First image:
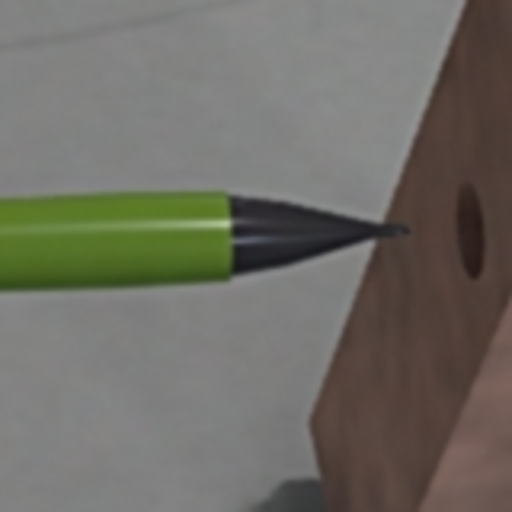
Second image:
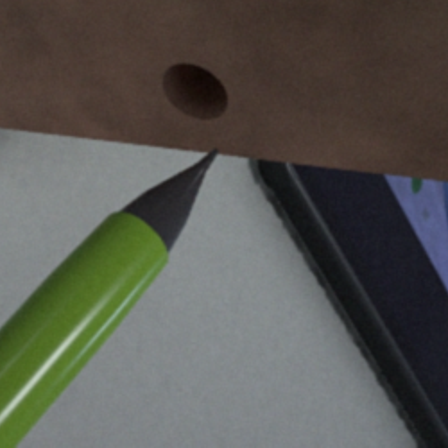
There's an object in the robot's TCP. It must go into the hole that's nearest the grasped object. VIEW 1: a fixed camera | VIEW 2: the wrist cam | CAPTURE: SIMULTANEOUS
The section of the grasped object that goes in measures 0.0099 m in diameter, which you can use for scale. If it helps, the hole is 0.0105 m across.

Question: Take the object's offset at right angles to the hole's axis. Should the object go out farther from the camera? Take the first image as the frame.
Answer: Yes
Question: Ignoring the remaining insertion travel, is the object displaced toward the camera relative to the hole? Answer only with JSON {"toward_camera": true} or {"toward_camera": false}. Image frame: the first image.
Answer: {"toward_camera": true}
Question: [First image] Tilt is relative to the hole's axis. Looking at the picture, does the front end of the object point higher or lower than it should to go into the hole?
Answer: lower
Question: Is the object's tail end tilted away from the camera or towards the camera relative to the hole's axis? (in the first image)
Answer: away
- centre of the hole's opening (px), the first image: (470, 230)
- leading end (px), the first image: (409, 229)
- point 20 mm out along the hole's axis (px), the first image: (286, 246)
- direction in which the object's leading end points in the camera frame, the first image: [1.00, -0.04, 0.09]
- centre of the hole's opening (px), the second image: (194, 92)
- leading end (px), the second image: (216, 150)
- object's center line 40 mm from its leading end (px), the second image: (25, 366)
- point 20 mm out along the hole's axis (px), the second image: (129, 188)
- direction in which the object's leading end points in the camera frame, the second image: [0.63, -0.62, 0.48]
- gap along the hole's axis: 8.5 mm
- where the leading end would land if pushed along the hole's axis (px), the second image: (241, 110)
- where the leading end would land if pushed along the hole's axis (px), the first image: (489, 222)
